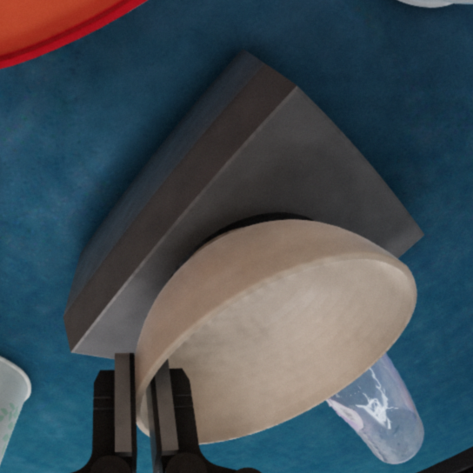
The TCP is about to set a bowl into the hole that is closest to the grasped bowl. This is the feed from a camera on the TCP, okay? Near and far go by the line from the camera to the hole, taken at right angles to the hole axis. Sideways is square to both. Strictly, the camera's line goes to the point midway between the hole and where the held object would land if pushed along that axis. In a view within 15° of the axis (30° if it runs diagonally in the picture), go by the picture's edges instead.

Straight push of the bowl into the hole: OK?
No. Move the bowl 4 mm right and 14 mm to the far side. Then push it straight in.
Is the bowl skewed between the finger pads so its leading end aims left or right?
Left
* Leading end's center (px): (236, 273)
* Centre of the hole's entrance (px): (252, 282)
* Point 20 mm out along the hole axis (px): (270, 314)
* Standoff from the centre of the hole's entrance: 1 mm
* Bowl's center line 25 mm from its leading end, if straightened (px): (259, 316)
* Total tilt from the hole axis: 1°
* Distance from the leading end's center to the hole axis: 14 mm
